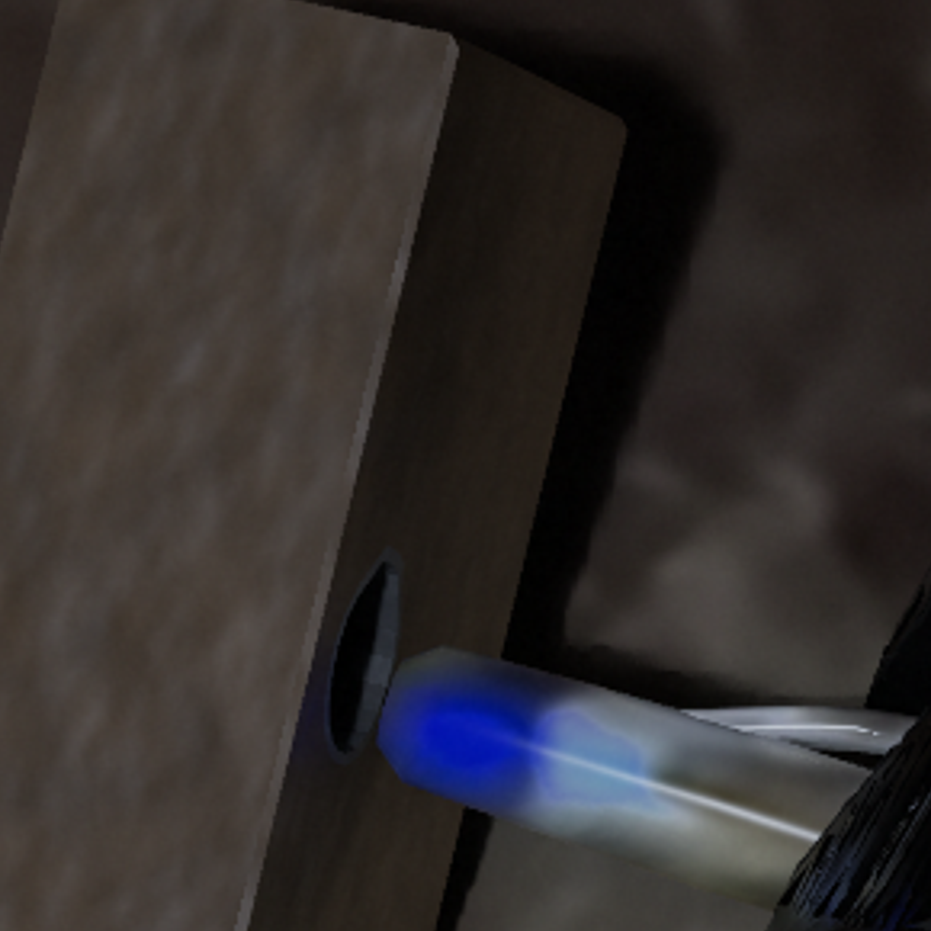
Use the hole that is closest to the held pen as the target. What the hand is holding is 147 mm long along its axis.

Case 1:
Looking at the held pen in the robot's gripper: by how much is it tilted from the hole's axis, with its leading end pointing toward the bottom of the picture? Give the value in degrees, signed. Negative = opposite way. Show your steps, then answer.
Leading end at (390, 702)
20 mm back along its center line: (735, 815)
If it were straight, that would be at (736, 784)
The difference has a component of 30.2 px toward the bottom of the picture
At about 18.36 px/mm, that's 30.2 / 18.36 = 1.6 mm
Its rear end leans asin(1.6 / 20) = 5° that way, so its leading end points toward the top of the picture
Answer: -5
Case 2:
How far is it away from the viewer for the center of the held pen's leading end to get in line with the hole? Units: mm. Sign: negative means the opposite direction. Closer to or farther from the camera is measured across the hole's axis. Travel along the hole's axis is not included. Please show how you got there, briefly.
Leading end at (390, 702), hole at (363, 664)
Gap along the axis ≈ 1.5 mm
Pushed straight in, it lands at (364, 696)
Its miss has a component of 8.0 px away from the viewer
Scale that way ≈ 4.81 px/mm
Offset = 8.0 / 4.81 = 1.7 mm
Answer: -1.7
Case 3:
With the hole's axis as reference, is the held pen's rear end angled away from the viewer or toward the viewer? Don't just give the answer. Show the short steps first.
If it were straight, the held pen would be seen about 75° from end-on
It's seen about 82° from end-on
Its rear end leans 82 - 75 = 7° away from the viewer, so its leading end points toward the viewer
Answer: Away
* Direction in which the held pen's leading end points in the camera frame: [-0.93, -0.31, 0.18]
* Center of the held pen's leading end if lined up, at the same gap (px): (389, 671)
